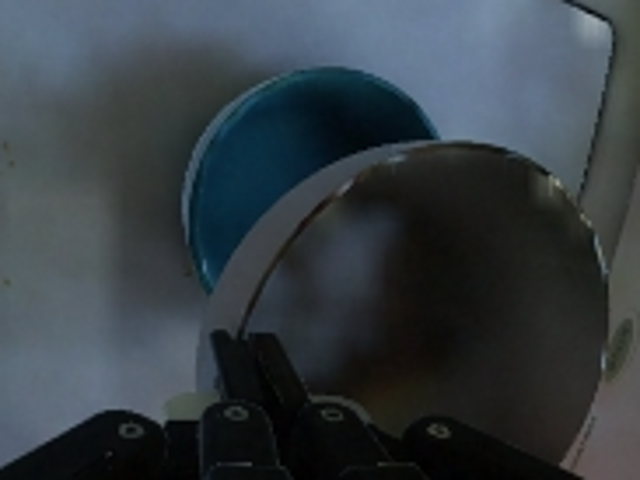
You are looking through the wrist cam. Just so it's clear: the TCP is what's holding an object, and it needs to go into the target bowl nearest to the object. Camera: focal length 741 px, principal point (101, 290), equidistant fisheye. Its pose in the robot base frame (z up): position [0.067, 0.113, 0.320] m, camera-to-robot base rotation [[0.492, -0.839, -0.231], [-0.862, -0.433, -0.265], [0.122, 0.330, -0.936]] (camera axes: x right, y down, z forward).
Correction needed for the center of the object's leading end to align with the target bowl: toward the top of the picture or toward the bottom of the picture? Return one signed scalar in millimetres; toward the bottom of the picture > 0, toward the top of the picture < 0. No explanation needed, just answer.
-14.1
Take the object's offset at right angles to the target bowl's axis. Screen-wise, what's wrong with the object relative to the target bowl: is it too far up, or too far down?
It's too far down on the screen.
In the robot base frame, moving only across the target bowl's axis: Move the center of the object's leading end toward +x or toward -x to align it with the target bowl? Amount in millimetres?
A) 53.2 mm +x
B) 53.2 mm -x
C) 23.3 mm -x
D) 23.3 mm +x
D
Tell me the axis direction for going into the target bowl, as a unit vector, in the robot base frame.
[0.00, 0.00, -1.00]
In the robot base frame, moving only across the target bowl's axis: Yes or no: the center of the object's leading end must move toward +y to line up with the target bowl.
no
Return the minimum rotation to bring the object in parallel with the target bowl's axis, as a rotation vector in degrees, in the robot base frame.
[2, -3, 0]
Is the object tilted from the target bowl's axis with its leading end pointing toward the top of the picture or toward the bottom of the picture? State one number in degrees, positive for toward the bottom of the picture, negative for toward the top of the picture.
4
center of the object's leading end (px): (344, 309)
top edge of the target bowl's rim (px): (339, 74)
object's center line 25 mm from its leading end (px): (380, 334)
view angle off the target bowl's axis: 28°
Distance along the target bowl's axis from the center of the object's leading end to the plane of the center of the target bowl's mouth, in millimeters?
Hard to tell from this far: about 51 to 82 mm. A closer look would help.
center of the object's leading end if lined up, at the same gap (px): (410, 264)
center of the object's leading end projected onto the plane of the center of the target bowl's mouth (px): (276, 251)
